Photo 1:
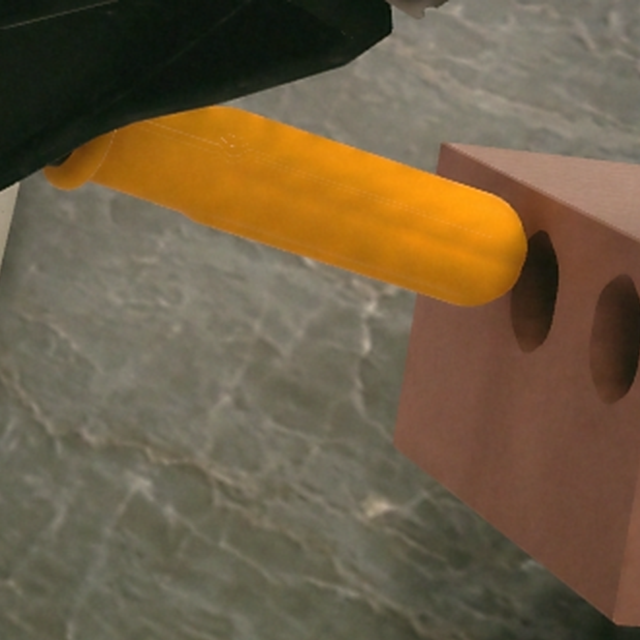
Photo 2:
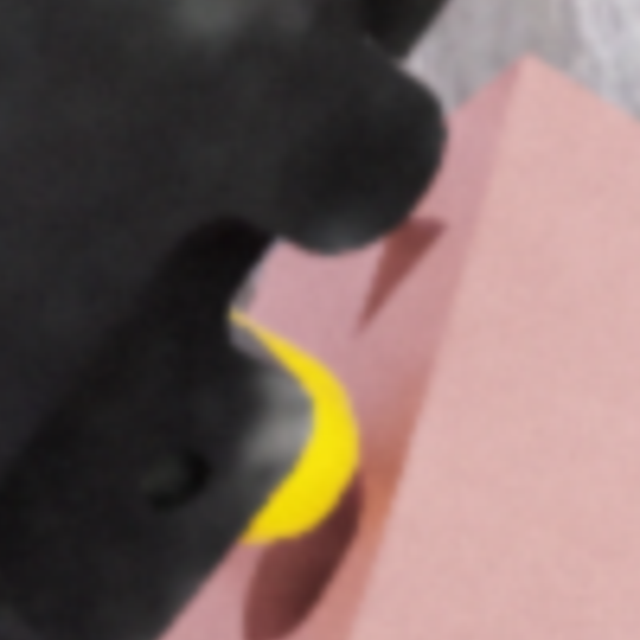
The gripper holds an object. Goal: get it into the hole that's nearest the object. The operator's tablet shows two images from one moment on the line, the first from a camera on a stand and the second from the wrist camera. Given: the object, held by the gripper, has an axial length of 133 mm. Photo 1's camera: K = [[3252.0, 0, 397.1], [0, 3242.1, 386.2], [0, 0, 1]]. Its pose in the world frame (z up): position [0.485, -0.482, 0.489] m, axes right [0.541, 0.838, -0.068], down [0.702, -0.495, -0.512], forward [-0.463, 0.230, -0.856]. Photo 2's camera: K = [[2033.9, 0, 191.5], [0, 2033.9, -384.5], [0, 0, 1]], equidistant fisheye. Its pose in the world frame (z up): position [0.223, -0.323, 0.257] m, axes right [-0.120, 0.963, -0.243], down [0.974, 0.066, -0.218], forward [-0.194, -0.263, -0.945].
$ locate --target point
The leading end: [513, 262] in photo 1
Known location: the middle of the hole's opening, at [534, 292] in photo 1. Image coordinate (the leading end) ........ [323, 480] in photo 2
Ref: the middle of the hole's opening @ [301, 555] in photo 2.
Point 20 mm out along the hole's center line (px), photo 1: [405, 278]
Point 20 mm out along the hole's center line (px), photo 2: [97, 447]
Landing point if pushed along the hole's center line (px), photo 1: [523, 263]
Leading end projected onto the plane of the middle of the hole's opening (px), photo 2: [339, 488]
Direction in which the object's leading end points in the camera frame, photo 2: [0.76, 0.59, 0.29]

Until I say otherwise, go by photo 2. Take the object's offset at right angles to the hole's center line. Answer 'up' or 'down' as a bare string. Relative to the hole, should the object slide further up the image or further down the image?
down

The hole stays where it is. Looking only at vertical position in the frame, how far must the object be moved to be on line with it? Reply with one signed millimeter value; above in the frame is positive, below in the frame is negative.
-6.5 mm
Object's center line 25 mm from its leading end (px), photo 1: [368, 215]

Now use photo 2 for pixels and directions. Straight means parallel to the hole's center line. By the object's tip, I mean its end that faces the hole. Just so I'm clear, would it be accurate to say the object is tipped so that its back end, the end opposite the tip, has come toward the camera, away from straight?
Yes

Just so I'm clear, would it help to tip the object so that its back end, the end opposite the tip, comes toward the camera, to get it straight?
No

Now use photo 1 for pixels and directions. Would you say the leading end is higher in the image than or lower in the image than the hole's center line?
Higher

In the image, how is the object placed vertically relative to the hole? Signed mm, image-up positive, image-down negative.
+4.0 mm
